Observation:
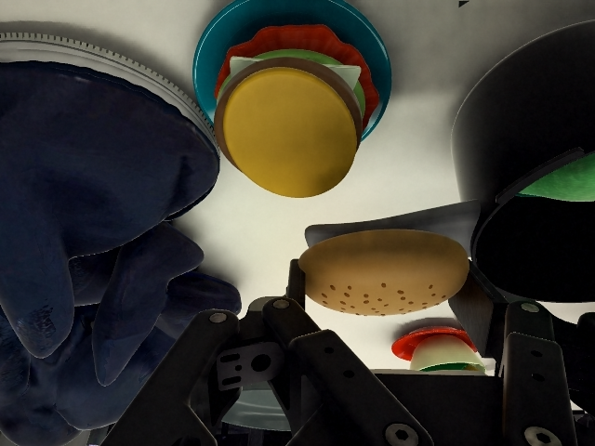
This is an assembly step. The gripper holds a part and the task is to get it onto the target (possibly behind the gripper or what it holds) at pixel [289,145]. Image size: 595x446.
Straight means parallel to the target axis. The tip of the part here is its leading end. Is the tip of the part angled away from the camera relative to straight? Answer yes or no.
no

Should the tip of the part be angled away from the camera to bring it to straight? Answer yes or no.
yes

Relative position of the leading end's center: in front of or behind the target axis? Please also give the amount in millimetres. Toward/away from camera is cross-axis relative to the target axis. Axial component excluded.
22 mm behind

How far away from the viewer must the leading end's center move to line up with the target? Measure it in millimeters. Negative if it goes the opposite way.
-22
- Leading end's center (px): (378, 260)
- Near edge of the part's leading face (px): (388, 226)
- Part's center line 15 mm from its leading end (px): (381, 296)
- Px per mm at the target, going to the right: 2.2
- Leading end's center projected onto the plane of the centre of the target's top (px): (370, 177)
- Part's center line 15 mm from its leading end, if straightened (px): (382, 292)
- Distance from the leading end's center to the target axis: 43 mm
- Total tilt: 13°
